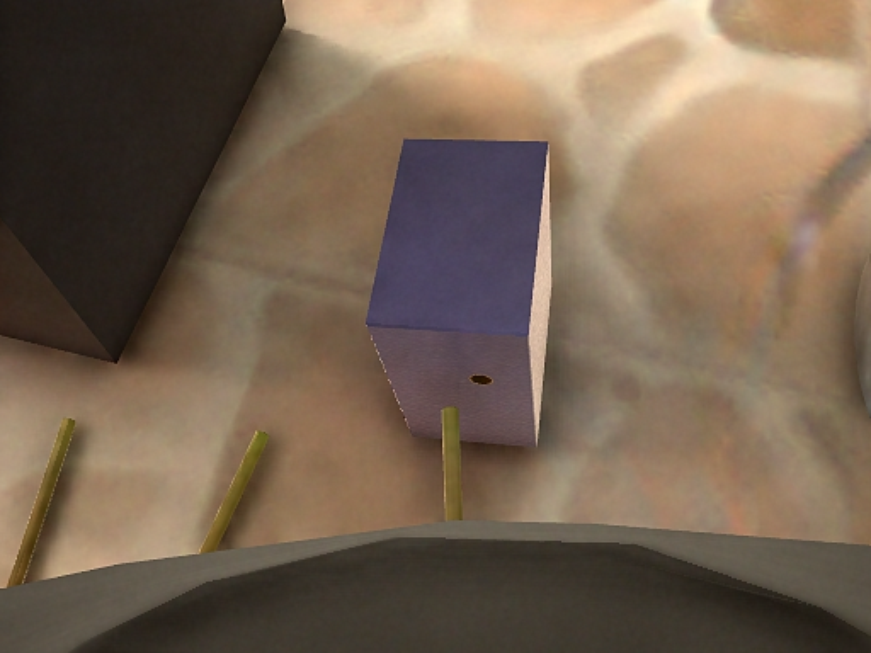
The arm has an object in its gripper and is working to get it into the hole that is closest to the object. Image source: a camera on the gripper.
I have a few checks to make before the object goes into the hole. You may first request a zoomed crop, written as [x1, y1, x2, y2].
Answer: [360, 340, 560, 540]
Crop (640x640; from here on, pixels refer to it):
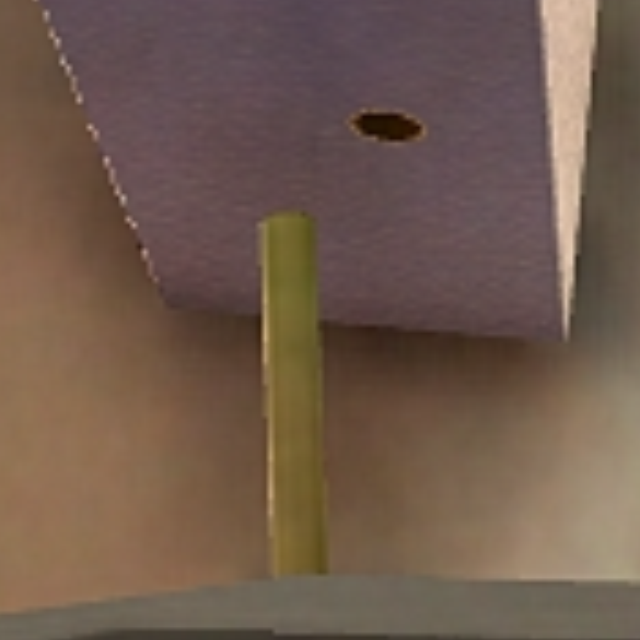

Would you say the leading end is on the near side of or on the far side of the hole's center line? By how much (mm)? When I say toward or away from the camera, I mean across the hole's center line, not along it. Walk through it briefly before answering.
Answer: Leading end at [288, 222], hole at [387, 126]
Gap along the axis ≈ 6.0 mm
Pushed straight in, it lands at [299, 145]
Its miss has a component of 30.5 px to the far side
Scale that way ≈ 5.91 px/mm
Offset = 30.5 / 5.91 = 5.2 mm
Answer: Far side, 5.2 mm

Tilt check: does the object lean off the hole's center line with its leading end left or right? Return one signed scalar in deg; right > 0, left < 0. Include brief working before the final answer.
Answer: Leading end at [288, 222]
20 mm back along its center line: [294, 498]
If it were straight, that would be at [248, 495]
The difference has a component of 46.5 px right
At about 15.05 px/mm, that's 46.5 / 15.05 = 3.1 mm
Its back end leans asin(3.1 / 20) = 9° that way, so its leading end points left
Answer: -9

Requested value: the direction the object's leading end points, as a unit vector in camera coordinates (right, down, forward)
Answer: [-0.01, -0.88, 0.47]
